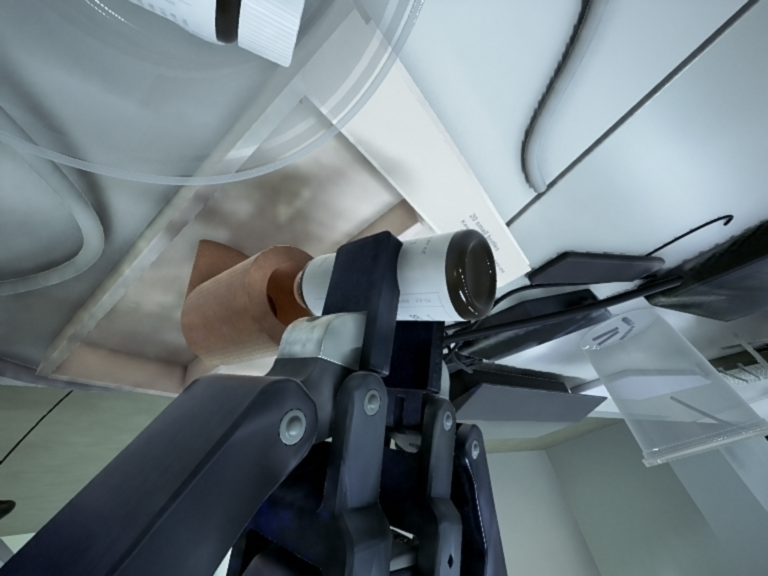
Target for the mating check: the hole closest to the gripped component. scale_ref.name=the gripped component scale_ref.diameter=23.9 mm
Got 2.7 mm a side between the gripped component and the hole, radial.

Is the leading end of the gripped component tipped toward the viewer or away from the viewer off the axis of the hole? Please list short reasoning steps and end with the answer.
If it were straight, the gripped component would be seen about 43° from end-on
It's seen about 37° from end-on
Its back end leans 43 - 37 = 6° toward the viewer, so its leading end points away from the viewer
So: Away
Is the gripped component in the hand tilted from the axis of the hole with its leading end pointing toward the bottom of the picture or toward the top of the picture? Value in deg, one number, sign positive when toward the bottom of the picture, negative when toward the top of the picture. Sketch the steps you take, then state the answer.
Leading end at (311, 288)
50 mm back along its center line: (416, 279)
If it were straight, that would be at (418, 249)
The difference has a component of 27.4 px toward the bottom of the picture
At about 3.34 px/mm, that's 27.4 / 3.34 = 8.2 mm
Its back end leans asin(8.2 / 50) = 9° that way, so its leading end points toward the top of the picture
So: -9
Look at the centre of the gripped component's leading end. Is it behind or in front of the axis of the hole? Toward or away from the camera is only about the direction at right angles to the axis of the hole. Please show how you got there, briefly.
Leading end at (311, 288), hole at (297, 296)
Gap along the axis ≈ 13.1 mm
Pushed straight in, it lands at (290, 296)
Its miss has a component of 6.2 px toward the viewer
Scale that way ≈ 1.89 px/mm
Offset = 6.2 / 1.89 = 3.3 mm
So: In front
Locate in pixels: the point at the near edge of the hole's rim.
(269, 306)
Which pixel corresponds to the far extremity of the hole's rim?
(320, 287)
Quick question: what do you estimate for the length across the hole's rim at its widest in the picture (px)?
69 px
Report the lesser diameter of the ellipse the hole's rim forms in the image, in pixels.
54 px
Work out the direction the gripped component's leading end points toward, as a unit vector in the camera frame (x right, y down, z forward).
[-0.77, 0.05, 0.64]
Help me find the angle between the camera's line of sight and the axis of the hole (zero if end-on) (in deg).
41°
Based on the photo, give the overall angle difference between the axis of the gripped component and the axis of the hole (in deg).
12°
